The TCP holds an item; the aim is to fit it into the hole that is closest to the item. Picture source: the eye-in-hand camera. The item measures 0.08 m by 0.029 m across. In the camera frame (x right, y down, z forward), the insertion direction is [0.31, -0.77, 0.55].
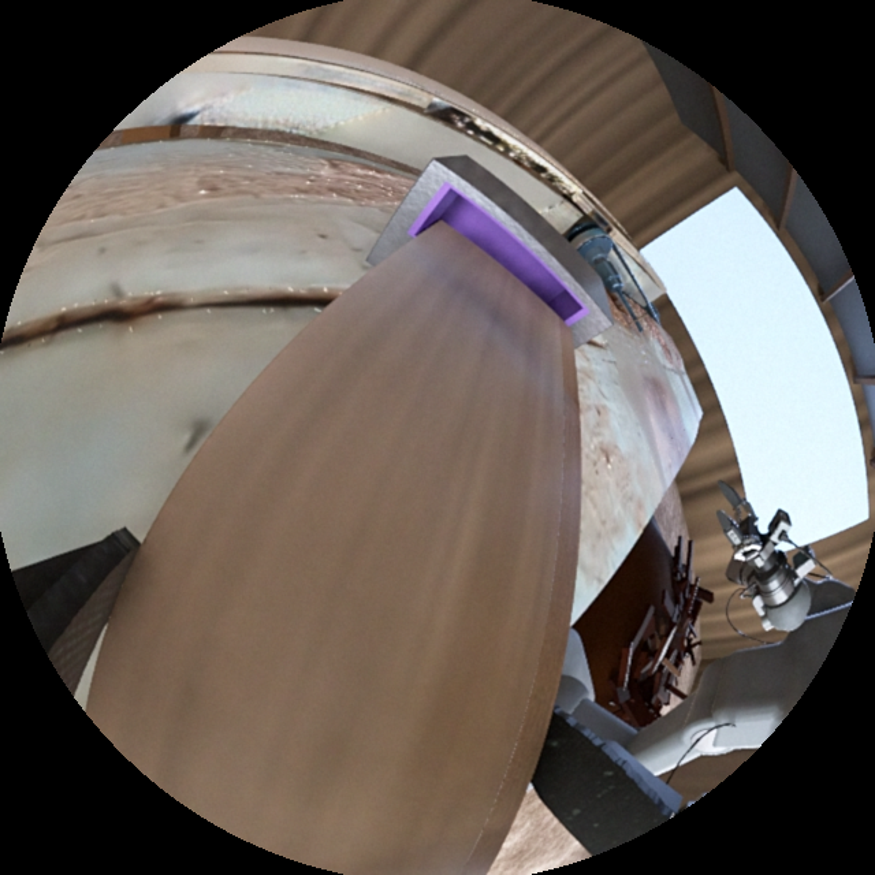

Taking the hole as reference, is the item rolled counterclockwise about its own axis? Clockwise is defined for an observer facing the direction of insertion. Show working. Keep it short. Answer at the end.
Across its leading end, its midline runs from (424, 243) to (550, 345)
Matched to the hole, that would run from (425, 240) to (548, 346)
So it's rolled about 2° counterclockwise
So: yes
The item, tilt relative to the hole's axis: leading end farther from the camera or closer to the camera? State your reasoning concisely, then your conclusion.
If it were straight, the item would be seen about 28° from end-on
It's seen about 24° from end-on
Its back end leans 28 - 24 = 4° closer to the camera, so its leading end points farther from the camera
So: farther
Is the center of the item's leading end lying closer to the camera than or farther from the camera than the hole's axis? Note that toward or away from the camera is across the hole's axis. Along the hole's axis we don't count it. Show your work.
Leading end at (492, 293), hole at (501, 266)
Gap along the axis ≈ 2.2 mm
Pushed straight in, it lands at (492, 291)
Its miss has a component of 26.0 px farther from the camera
Scale that way ≈ 1.85 px/mm
Offset = 26.0 / 1.85 = 14.1 mm
So: farther
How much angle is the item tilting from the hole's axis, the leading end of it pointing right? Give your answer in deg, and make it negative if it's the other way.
-2
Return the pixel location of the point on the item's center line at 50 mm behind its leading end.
(472, 349)
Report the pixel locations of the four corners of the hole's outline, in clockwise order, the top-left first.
(450, 187), (583, 308), (538, 339), (414, 234)
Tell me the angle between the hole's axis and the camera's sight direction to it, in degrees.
23°
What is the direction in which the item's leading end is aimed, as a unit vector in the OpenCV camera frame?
[0.27, -0.75, 0.60]
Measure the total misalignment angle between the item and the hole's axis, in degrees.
4°
